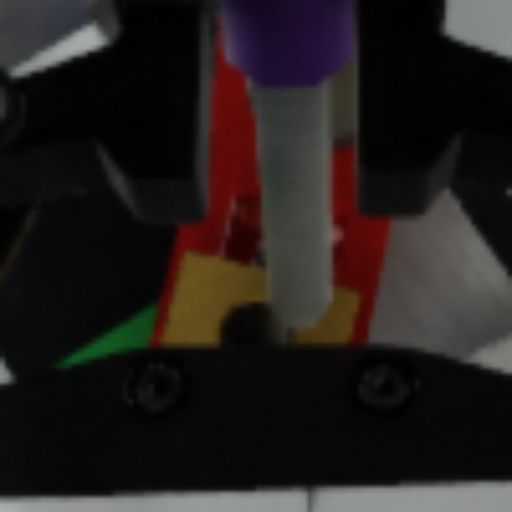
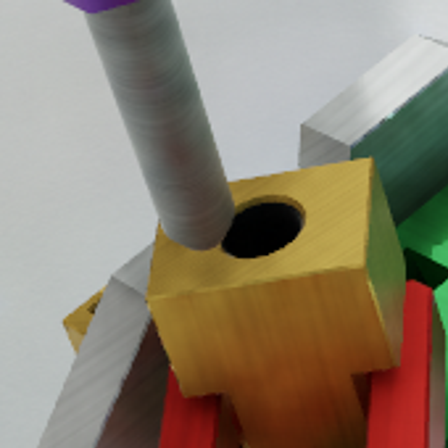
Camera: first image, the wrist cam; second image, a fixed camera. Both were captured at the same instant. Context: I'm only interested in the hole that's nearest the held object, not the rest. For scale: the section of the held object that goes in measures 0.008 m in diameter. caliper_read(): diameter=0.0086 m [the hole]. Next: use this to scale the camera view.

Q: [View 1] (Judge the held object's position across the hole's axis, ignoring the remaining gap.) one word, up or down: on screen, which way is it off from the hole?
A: up
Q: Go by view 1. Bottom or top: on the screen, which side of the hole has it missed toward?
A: top
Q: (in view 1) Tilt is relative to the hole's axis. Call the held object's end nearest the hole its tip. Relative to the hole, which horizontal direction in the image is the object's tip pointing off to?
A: Right
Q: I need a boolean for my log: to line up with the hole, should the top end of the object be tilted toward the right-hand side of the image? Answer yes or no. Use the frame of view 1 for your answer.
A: yes
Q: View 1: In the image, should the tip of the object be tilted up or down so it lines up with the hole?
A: up
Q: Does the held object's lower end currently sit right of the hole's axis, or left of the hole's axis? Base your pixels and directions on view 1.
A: Right
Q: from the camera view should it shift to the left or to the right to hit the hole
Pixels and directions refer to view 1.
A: to the left
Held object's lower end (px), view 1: (300, 313)
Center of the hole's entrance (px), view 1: (256, 336)
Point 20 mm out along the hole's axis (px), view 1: (256, 309)
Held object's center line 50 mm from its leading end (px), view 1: (290, 55)
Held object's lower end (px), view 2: (203, 230)
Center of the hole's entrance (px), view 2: (259, 226)
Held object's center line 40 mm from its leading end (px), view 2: (133, 24)
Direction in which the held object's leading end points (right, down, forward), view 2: [0.21, 0.39, 0.90]
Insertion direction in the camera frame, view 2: [0.31, 0.68, 0.66]
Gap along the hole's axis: 3.7 mm
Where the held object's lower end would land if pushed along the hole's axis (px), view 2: (212, 256)
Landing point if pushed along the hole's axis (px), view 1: (299, 318)
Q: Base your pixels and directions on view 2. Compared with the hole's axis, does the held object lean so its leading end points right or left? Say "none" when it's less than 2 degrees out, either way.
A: none
